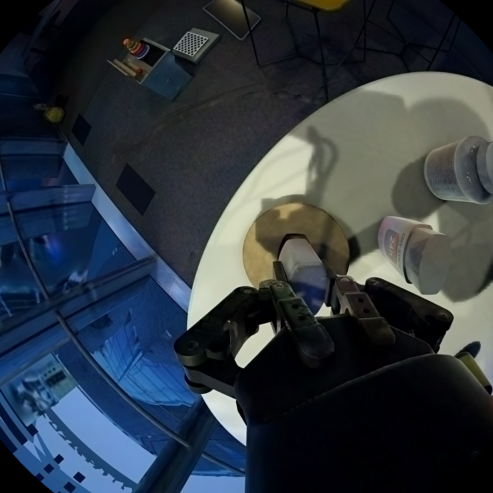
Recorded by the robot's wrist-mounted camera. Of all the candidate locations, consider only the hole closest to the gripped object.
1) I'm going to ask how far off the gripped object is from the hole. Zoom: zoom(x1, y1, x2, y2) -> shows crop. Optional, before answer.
zoom(250, 200, 350, 300)
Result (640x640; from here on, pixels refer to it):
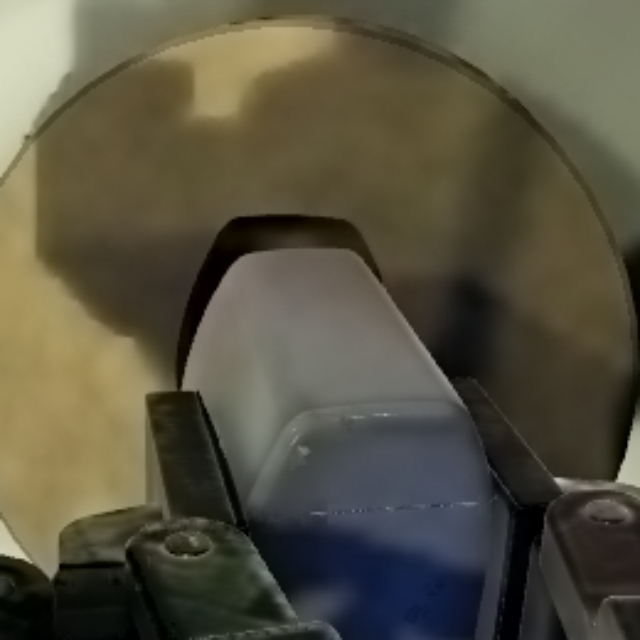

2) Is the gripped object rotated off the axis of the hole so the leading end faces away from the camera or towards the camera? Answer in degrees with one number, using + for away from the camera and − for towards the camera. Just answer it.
-7

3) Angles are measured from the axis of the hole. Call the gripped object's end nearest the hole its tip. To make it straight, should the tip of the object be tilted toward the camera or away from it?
The tip should be tilted 7° away from the camera.

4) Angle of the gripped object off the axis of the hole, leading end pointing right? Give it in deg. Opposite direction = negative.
-19

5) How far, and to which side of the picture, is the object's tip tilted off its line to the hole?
19° to the left

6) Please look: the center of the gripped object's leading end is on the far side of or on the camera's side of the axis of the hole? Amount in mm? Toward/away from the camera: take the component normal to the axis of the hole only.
Camera's side, 3.3 mm

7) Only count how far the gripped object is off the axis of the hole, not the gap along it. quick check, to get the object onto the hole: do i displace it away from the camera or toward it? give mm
away from the camera, 3.3 mm

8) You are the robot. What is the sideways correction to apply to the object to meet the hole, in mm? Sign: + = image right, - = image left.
-1.5 mm

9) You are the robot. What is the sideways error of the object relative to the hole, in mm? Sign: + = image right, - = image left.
+1.5 mm

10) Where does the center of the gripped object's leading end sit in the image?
(289, 408)

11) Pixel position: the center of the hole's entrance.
(287, 378)

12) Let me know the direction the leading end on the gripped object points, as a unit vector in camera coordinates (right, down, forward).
[0.01, -0.41, 0.91]

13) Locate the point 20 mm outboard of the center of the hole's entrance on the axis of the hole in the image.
(273, 421)

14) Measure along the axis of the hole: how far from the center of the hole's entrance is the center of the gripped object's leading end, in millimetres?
22.8 mm

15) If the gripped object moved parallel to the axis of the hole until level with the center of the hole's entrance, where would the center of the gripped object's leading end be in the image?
(304, 361)
